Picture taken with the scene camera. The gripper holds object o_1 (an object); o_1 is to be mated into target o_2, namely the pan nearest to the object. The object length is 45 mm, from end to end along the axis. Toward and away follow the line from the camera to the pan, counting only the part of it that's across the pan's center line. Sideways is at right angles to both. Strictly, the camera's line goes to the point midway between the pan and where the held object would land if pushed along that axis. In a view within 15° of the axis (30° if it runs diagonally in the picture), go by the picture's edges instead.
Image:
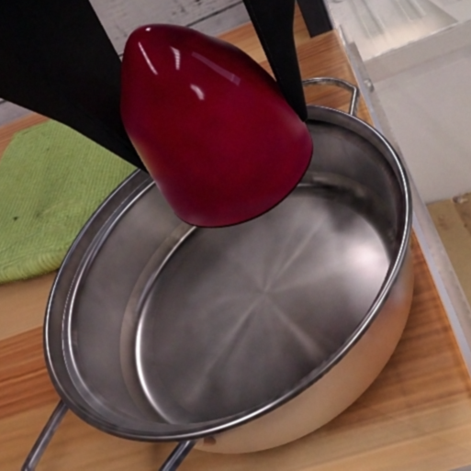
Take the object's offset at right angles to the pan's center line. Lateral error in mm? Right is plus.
14.3 mm

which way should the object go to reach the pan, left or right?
left

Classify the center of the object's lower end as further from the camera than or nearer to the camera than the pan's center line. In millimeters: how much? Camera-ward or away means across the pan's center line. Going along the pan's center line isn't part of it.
Further, 14.1 mm

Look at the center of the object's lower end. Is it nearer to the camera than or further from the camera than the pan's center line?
Further

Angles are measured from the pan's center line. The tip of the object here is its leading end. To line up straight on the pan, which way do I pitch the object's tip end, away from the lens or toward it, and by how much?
Toward the lens, 3.8°

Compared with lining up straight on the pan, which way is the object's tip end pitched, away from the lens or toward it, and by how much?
Away from the lens, 3.8°

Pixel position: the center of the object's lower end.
(239, 167)

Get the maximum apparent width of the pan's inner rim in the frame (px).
400 px

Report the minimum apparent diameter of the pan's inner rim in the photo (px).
262 px

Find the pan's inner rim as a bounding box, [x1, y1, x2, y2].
[48, 106, 403, 429]

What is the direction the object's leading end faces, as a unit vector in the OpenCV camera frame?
[0.31, 0.59, 0.74]

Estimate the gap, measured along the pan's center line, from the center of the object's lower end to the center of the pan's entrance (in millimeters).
2.3 mm

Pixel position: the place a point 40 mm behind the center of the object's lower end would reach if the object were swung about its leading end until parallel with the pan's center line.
(159, 38)

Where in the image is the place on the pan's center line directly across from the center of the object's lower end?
(212, 224)

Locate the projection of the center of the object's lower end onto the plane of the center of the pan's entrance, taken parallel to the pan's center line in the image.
(243, 172)

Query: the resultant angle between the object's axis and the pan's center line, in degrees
3.9 degrees
